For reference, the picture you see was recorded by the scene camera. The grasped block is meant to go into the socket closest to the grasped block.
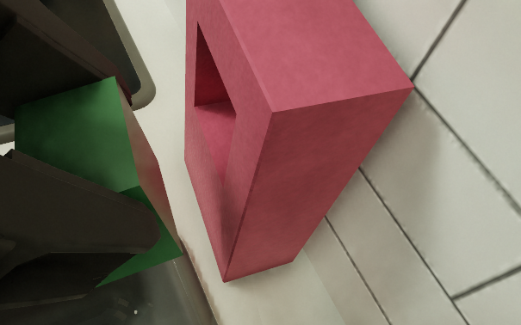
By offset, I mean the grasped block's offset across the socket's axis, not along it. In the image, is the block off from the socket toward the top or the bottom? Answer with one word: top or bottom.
bottom

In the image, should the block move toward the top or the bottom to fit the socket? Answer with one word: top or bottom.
top

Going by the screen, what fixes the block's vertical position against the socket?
Bring it higher

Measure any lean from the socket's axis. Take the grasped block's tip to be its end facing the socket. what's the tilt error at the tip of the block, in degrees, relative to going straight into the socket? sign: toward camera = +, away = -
+10°

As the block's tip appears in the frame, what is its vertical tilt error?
Tip tilted up

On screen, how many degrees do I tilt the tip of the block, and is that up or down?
8°, down

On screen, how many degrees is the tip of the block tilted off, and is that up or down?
8°, up

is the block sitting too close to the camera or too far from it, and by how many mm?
too close to the camera, 15 mm
